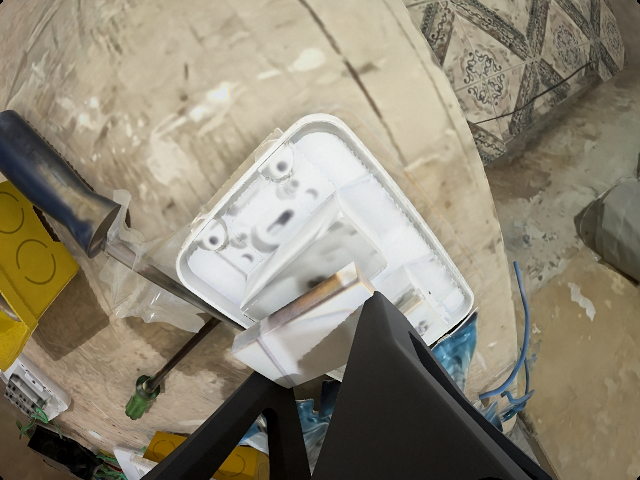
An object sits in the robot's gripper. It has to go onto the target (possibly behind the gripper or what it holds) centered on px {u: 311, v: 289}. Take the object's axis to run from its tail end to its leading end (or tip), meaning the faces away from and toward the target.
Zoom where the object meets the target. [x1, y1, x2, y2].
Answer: [150, 140, 430, 420]
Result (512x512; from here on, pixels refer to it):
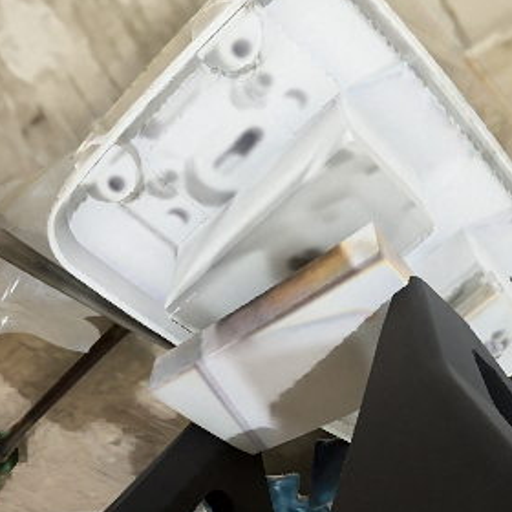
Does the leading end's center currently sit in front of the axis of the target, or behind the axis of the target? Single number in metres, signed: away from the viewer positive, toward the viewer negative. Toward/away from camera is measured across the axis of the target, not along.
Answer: 0.010
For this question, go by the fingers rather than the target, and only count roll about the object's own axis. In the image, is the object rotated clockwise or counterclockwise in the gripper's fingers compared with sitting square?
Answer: clockwise
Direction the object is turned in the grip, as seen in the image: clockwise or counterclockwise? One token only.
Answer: clockwise
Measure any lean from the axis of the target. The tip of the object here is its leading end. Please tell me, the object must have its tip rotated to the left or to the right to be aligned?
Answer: To the left.
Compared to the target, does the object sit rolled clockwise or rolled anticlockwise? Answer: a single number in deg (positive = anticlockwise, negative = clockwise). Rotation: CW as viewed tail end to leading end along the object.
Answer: -6
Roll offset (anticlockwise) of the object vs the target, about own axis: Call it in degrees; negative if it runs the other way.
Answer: -6
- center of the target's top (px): (295, 273)
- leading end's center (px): (303, 350)
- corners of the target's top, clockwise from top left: (158, 312), (352, 137), (439, 227), (252, 373)
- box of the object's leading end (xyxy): [152, 221, 462, 435]
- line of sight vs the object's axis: 45°
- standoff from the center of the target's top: 0.009 m
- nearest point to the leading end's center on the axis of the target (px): (300, 307)
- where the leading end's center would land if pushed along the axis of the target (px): (298, 316)
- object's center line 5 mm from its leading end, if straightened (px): (306, 372)
